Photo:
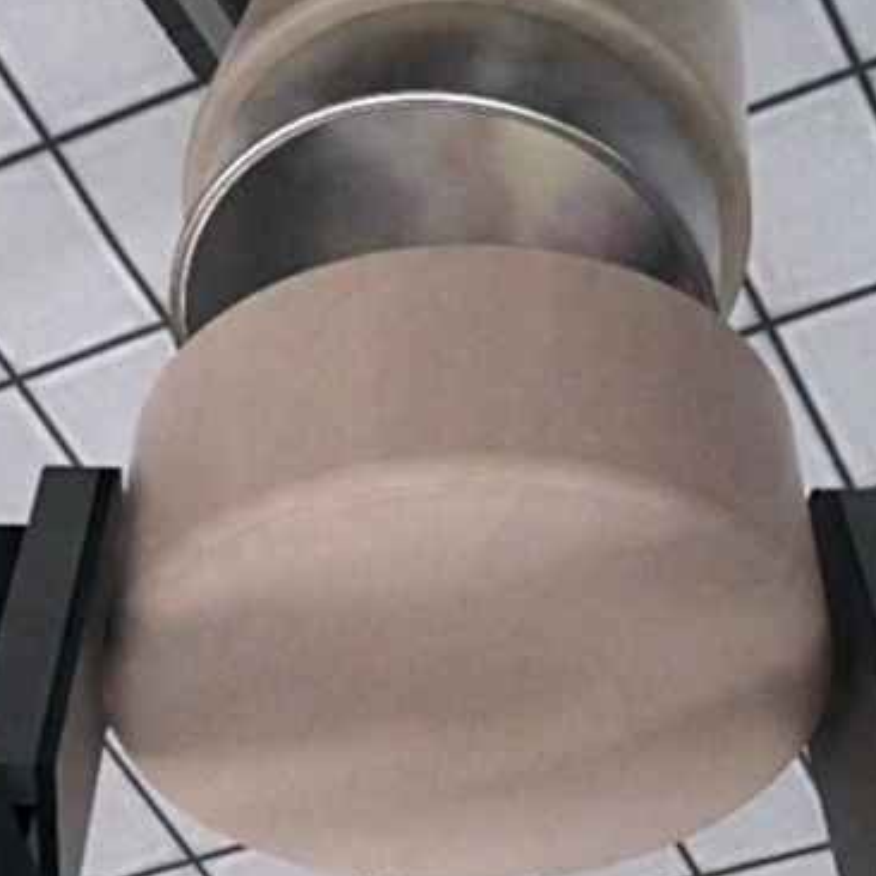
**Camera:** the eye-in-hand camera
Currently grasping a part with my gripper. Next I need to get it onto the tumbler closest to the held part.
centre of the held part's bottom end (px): (464, 471)
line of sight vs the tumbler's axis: 36°
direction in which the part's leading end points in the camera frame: [-0.03, -0.63, 0.78]
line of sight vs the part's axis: 52°
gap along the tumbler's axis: 13.2 mm
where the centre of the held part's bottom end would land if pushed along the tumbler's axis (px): (478, 387)
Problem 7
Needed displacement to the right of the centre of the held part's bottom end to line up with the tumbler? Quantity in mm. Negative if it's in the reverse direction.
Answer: -4.8
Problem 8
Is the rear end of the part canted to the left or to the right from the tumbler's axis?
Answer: right
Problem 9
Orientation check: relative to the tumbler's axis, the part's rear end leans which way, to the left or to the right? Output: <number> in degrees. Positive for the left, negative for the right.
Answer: -9
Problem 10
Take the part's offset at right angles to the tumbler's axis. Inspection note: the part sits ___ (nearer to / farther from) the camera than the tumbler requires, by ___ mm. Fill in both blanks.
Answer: Farther from, 5.6 mm
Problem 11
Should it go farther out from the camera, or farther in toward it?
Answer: Farther in toward the camera, 5.6 mm.
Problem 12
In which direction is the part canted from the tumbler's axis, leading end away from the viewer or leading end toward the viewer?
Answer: toward
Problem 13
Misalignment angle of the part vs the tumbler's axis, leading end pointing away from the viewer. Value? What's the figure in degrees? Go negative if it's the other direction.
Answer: -11
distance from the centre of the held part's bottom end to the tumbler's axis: 7.4 mm
